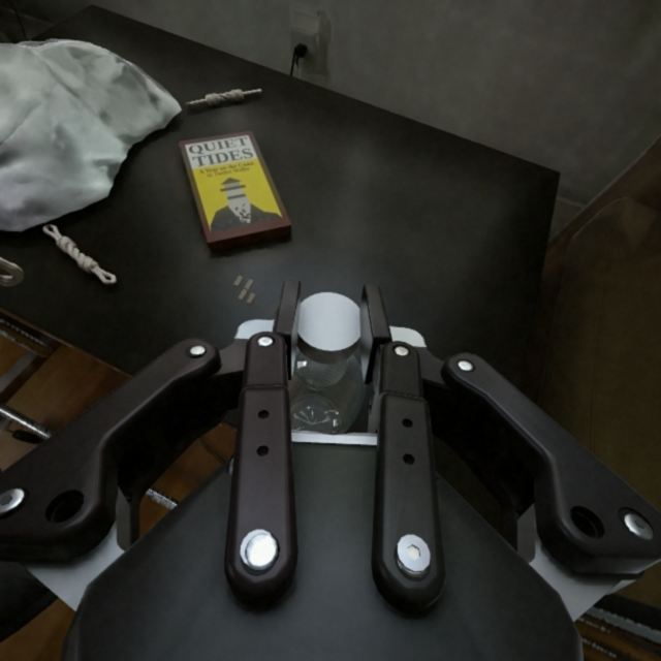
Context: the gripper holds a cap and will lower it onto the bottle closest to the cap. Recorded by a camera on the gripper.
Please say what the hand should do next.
Tilt the cap's upper end 6.6° nearer to the camera, pivoting on its bottom. Move the cap 4.6 mm nearer to the camera. Then guide it straight on.
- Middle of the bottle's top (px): (322, 357)
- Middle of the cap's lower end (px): (327, 334)
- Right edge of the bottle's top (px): (348, 361)
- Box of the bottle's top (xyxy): [297, 334, 348, 382]
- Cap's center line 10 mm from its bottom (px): (329, 322)
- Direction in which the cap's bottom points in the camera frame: [-0.09, 0.53, 0.84]
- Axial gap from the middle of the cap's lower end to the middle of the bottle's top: 17.2 mm
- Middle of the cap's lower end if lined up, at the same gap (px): (325, 343)
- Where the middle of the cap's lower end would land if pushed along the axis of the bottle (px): (324, 349)
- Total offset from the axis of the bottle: 4.6 mm
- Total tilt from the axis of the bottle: 6.6°
